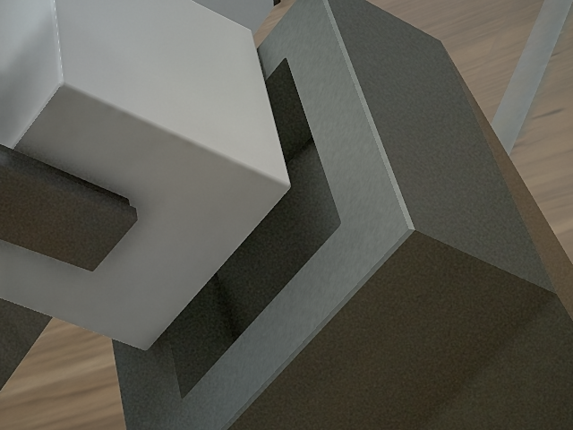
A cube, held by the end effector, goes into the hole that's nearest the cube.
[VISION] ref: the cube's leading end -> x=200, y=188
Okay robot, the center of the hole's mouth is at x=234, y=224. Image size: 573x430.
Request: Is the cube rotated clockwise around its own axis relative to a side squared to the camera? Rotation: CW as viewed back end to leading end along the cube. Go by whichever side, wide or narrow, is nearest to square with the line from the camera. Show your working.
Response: Across its leading end, its midline runs from x=134, y=266 to x=271, y=103
Square to the camera, that would run from x=152, y=300 to x=249, y=76
So it's rolled about 34° clockwise
Final answer: Yes
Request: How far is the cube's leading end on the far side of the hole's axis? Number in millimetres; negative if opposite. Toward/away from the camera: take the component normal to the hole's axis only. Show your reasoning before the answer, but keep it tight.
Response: Leading end at x=200, y=188, hole at x=234, y=224
Gap along the axis ≈ 1.2 mm
Pushed straight in, it lands at x=204, y=189
Its miss has a component of 41.6 px to the far side
Scale that way ≈ 1.86 px/mm
Offset = 41.6 / 1.86 = 22.4 mm
Final answer: 22.4
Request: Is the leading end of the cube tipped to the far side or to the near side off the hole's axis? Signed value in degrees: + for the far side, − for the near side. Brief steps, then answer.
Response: If it were straight, the cube would be seen about 62° from end-on
It's seen about 63° from end-on
Its back end leans 63 - 62 = 1° to the far side, so its leading end points to the near side
Final answer: -1
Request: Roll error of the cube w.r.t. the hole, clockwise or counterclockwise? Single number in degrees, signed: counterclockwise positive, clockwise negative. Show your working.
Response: Across its leading end, its midline runs from x=134, y=266 to x=271, y=103
Matched to the hole, that would run from x=135, y=268 to x=271, y=101
So it's rolled about 1° clockwise
Final answer: -1
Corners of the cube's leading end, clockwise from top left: x=252, y=29, x=292, y=187, x=146, y=352, x=124, y=189
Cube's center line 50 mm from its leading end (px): x=37, y=117
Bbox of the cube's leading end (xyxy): [124, 29, 292, 352]
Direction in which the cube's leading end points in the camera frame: [0.79, 0.35, 0.50]
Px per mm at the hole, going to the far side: 1.9
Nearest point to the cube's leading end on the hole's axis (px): x=231, y=222
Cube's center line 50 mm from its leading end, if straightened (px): x=39, y=118
